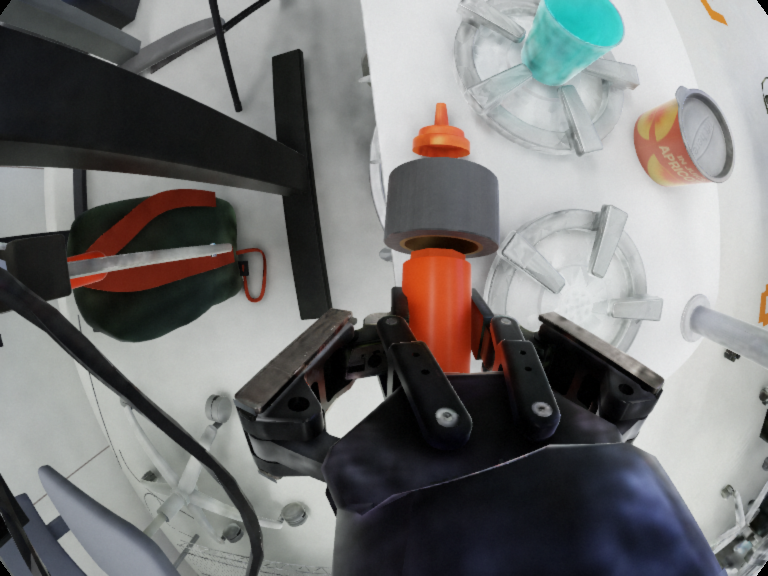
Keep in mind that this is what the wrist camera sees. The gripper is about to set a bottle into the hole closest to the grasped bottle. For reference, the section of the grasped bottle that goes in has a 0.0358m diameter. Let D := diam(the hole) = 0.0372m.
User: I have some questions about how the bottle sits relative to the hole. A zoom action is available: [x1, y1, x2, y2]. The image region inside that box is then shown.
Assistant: [330, 220, 500, 390]
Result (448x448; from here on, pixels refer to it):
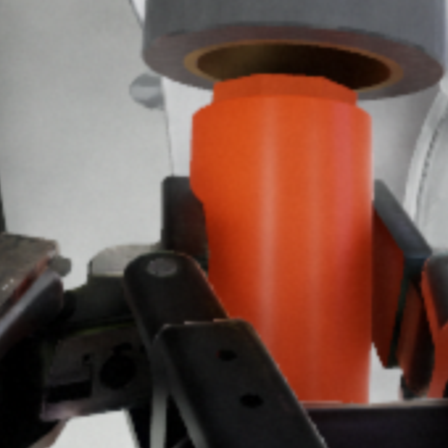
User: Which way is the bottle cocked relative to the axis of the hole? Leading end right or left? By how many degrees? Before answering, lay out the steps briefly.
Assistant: Leading end at x=282, y=96
30 mm back along its center line: x=277, y=248
If it were straight, that would be at x=273, y=248
The difference has a component of 4.7 px right
At about 5.2 px/mm, that's 4.7 / 5.2 = 0.9 mm
Its tail end leans asin(0.9 / 30) = 2° that way, so its leading end points left
Answer: Left, 2°
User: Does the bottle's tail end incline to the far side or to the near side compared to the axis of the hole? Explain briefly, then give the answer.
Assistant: If it were straight, the bottle would be seen about 78° from end-on
It's seen about 74° from end-on
Its tail end leans 78 - 74 = 4° to the near side, so its leading end points to the far side
Answer: Near side
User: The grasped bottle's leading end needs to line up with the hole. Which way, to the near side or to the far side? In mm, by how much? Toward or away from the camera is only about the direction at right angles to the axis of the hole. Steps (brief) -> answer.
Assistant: Leading end at x=282, y=96, hole at x=293, y=70
Gap along the axis ≈ 3.5 mm
Pushed straight in, it lands at x=283, y=78
Its miss has a component of 9.1 px to the far side
Scale that way ≈ 1.22 px/mm
Offset = 9.1 / 1.22 = 7.5 mm
Answer: Near side, 7.5 mm
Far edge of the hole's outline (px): x=291, y=91
